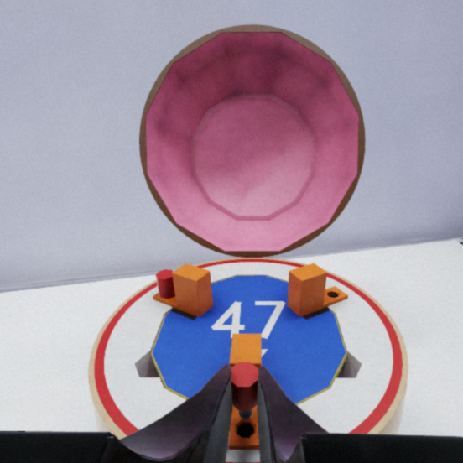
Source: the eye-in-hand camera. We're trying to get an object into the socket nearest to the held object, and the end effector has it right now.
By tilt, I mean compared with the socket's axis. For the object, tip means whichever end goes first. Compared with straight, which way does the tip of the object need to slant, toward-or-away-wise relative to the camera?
Toward the camera
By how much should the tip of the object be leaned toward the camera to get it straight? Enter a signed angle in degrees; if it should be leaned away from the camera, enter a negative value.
6°
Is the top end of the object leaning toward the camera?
Yes
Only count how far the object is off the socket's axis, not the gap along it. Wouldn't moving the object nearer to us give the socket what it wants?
Yes
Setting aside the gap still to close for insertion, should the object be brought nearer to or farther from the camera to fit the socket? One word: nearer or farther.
nearer
